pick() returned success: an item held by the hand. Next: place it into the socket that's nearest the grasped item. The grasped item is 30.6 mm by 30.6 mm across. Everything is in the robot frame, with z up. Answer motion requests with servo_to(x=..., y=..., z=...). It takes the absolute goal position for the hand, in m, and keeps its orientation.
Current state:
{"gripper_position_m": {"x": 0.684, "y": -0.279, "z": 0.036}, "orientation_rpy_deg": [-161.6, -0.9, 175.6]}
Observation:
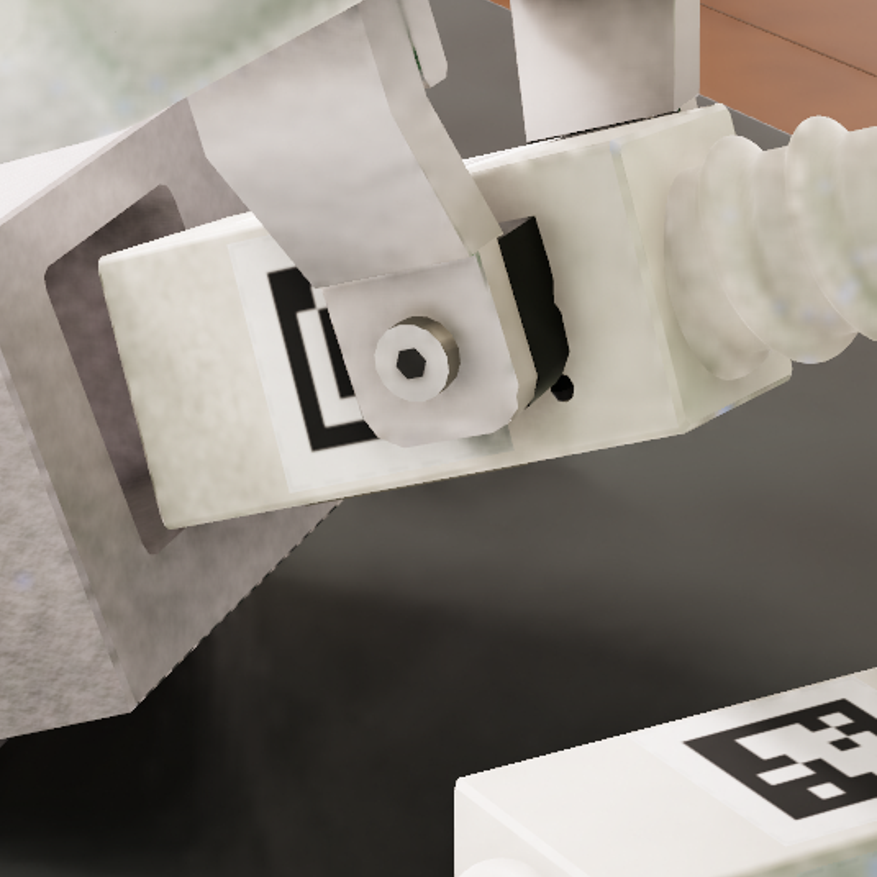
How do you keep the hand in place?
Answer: servo_to(x=0.684, y=-0.279, z=0.036)
